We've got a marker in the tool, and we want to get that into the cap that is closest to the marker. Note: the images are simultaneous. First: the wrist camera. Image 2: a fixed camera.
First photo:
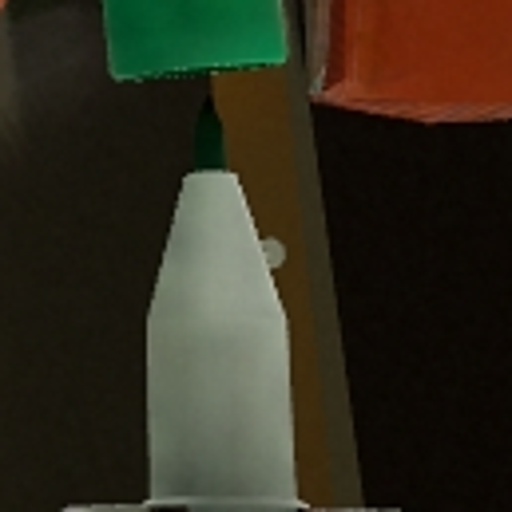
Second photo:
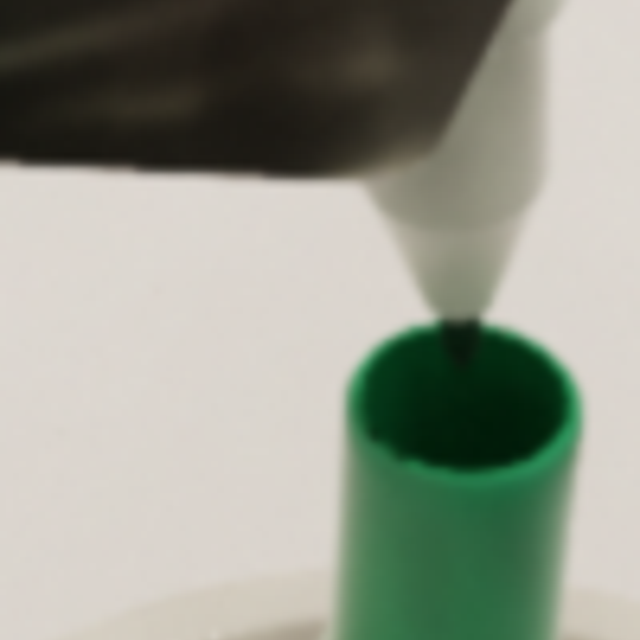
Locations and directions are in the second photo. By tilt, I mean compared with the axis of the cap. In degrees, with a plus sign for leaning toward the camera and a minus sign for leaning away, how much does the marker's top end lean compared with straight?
+8°
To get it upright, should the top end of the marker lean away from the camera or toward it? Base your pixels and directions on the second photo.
away
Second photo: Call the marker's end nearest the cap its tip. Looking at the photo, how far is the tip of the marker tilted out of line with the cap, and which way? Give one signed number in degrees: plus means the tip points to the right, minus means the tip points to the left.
4°
